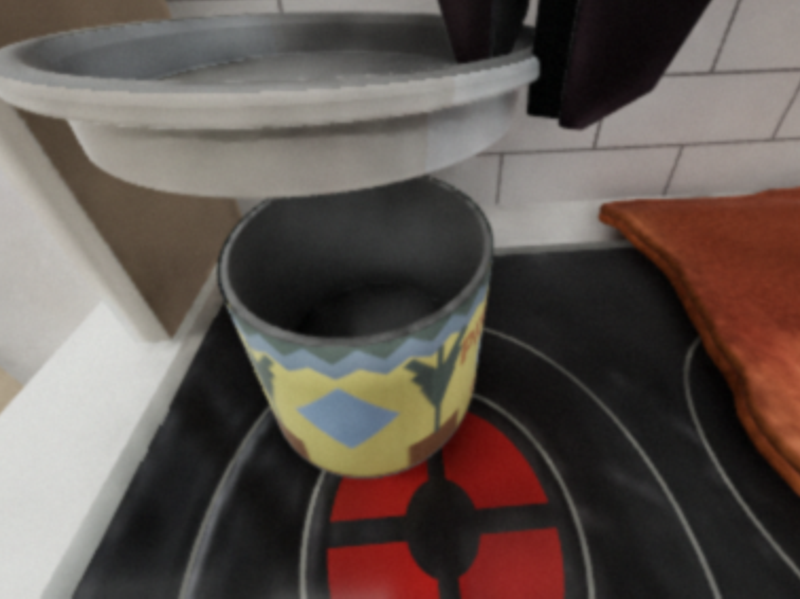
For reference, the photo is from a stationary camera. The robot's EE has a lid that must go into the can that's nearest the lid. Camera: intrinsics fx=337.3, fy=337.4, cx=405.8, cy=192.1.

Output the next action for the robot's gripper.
Move the lid 3.7 mm right and 11.7 mm to the far side. Then push it straight in.
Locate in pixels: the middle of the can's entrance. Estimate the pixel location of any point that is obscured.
(360, 229)
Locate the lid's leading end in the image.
(323, 98)
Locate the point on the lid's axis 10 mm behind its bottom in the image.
(313, 28)
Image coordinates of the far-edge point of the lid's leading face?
(322, 62)
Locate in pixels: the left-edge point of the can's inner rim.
(230, 248)
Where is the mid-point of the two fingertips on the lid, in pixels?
(529, 57)
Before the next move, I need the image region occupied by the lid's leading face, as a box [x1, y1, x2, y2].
[86, 61, 514, 200]
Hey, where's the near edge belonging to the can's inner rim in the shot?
(377, 333)
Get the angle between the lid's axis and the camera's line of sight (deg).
74°
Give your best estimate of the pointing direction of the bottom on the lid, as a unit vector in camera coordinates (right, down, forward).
[0.00, 0.85, 0.53]
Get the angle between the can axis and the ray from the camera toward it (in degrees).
53°
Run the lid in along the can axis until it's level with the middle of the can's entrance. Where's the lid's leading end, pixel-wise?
(348, 265)
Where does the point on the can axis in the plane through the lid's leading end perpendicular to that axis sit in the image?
(342, 80)
